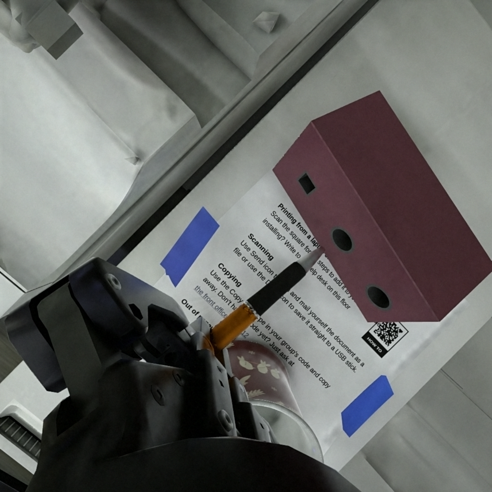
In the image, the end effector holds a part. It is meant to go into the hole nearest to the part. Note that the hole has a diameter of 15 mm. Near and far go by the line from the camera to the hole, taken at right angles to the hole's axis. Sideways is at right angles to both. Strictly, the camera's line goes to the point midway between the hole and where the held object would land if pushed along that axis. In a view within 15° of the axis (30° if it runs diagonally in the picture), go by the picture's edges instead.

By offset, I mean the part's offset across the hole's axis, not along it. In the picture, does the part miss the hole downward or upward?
It misses upward in the picture.

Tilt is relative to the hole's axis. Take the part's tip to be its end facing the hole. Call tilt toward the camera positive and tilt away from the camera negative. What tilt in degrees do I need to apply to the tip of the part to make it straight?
-12°

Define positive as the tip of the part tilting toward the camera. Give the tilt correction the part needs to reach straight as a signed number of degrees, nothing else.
-12

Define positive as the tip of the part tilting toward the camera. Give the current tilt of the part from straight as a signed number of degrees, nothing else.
12

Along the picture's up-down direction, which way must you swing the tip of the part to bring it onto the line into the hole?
Downward

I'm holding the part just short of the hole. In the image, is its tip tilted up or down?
Up

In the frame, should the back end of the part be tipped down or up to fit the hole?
up
